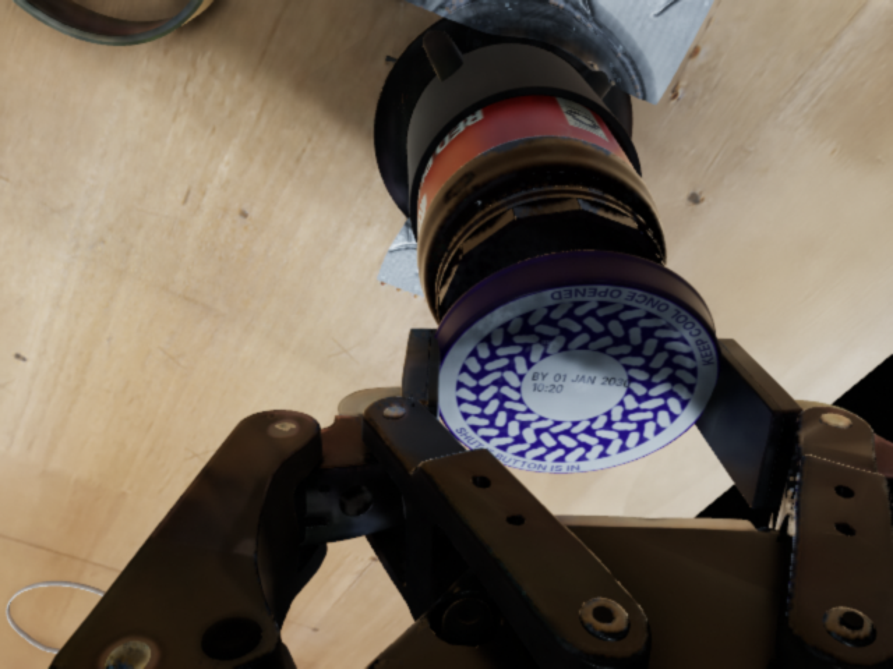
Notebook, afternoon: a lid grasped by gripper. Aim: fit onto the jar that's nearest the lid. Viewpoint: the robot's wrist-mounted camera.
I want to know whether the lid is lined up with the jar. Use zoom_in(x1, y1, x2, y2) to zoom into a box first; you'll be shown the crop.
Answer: zoom_in(360, 170, 780, 590)
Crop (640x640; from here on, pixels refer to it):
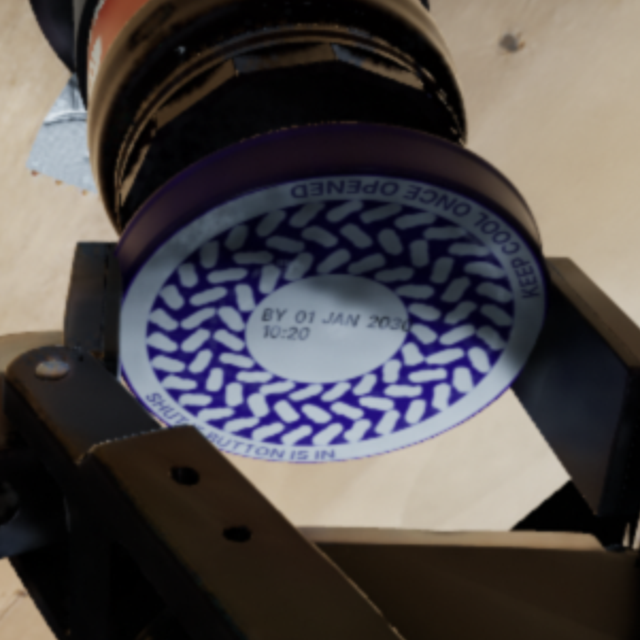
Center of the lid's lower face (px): (319, 291)
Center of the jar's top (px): (297, 222)
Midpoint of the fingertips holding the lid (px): (309, 292)
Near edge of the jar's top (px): (253, 68)
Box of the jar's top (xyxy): [124, 61, 472, 355]
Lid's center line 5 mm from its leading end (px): (323, 315)
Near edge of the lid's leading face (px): (270, 128)
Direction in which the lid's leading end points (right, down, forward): [0.01, -0.69, 0.72]

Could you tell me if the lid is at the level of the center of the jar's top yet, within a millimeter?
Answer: No
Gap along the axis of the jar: 18.3 mm
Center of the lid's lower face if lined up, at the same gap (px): (316, 287)
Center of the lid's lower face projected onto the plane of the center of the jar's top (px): (300, 226)

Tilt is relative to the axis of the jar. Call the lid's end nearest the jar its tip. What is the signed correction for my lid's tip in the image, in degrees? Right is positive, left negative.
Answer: -5°

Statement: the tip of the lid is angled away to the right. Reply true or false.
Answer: true

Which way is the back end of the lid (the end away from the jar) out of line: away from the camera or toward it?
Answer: Away from the camera

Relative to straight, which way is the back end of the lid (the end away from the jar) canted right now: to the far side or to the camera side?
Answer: Far side

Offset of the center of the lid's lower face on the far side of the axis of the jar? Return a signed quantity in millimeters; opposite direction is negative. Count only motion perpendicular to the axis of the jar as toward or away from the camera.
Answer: 1.0
